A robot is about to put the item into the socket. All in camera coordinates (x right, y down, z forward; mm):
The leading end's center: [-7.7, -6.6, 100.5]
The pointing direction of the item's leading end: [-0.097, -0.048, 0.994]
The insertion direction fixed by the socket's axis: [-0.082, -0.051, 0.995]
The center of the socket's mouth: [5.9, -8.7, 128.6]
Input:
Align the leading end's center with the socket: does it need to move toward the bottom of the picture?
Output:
No
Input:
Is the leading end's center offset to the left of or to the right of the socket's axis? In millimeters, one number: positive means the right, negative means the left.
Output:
-15.9
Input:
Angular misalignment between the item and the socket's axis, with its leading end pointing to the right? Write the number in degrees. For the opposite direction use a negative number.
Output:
-0.9
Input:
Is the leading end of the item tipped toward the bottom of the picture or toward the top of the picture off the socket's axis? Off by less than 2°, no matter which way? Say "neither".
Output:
neither
